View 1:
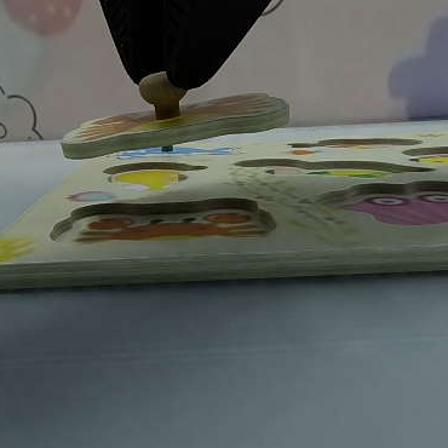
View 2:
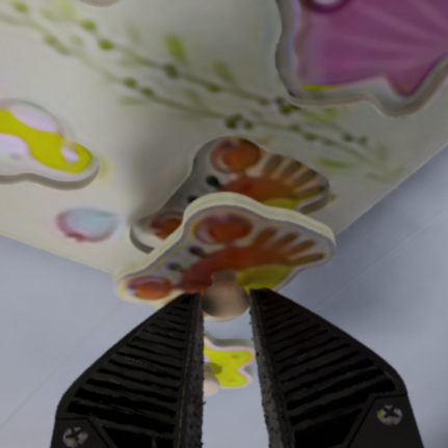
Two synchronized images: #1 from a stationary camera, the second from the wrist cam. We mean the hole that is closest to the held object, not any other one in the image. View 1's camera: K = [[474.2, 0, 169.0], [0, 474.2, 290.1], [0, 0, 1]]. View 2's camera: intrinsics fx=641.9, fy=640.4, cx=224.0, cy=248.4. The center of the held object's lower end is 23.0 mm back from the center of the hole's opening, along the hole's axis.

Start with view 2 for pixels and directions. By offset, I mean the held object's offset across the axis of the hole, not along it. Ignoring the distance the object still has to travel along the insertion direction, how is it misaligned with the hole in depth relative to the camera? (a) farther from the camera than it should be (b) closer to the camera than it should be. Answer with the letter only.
b

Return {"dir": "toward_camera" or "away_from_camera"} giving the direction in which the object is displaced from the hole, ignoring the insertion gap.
{"dir": "toward_camera"}

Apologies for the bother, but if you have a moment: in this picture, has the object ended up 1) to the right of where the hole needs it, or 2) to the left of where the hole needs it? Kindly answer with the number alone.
2

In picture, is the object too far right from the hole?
No

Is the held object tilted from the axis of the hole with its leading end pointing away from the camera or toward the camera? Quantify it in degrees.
8 deg toward

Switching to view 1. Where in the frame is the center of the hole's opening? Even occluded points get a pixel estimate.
[163, 217]

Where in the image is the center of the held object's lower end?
[174, 129]

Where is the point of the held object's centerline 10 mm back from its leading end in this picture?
[168, 91]

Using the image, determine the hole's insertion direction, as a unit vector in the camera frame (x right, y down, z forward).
[0.05, 0.92, 0.39]

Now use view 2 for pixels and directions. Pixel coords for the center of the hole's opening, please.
[226, 216]

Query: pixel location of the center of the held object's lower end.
[218, 260]

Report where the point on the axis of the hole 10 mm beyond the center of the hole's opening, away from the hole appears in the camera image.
[227, 241]

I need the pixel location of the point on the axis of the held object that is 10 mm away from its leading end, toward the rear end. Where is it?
[220, 292]

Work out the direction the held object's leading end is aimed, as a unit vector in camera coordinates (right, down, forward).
[-0.05, -0.85, 0.52]

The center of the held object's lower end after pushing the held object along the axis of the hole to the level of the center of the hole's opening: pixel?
[215, 200]

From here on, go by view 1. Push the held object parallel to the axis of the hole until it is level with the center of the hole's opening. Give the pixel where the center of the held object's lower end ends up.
[177, 211]

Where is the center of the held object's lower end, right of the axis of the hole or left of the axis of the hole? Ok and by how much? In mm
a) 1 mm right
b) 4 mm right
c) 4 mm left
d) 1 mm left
b
